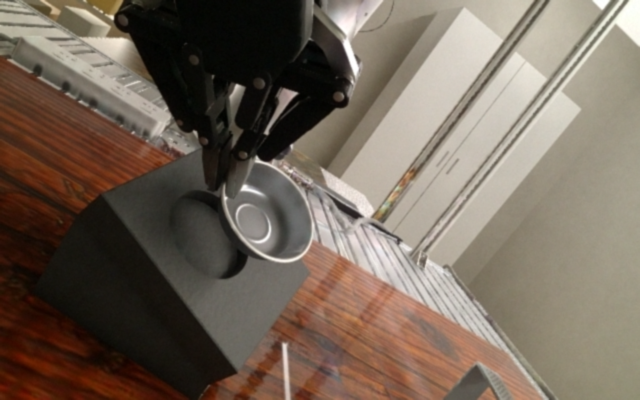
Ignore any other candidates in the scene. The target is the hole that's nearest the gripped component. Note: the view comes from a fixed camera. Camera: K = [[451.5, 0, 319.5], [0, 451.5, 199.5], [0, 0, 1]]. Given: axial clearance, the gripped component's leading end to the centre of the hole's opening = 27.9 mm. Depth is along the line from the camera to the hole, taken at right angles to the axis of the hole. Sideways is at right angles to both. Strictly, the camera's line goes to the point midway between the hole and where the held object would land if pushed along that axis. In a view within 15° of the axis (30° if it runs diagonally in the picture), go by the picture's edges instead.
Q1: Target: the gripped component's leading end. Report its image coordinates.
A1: (251,222)
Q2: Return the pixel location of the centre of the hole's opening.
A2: (211,233)
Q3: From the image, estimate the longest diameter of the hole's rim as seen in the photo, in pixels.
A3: 98 px
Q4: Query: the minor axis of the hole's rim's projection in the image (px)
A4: 68 px
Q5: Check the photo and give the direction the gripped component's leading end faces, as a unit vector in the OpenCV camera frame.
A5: [-0.68, 0.45, 0.58]
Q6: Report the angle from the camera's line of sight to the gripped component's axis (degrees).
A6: 46 degrees
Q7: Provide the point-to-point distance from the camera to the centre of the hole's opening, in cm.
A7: 32.7 cm
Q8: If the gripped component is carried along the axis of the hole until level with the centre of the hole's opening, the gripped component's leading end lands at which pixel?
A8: (225,238)
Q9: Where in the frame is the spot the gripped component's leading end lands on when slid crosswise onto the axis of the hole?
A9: (237,215)
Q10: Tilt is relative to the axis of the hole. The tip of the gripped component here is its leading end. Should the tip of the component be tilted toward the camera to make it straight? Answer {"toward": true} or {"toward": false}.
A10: {"toward": true}
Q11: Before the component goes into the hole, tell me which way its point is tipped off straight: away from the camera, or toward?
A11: Away
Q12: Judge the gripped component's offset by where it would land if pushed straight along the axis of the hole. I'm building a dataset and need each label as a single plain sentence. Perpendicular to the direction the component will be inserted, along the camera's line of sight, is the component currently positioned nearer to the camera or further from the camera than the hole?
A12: It is positioned further from the camera.
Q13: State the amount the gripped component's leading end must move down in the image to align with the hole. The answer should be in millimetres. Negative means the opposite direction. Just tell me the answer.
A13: -9
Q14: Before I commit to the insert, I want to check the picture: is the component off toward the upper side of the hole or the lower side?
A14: It's off toward the lower side in the picture.
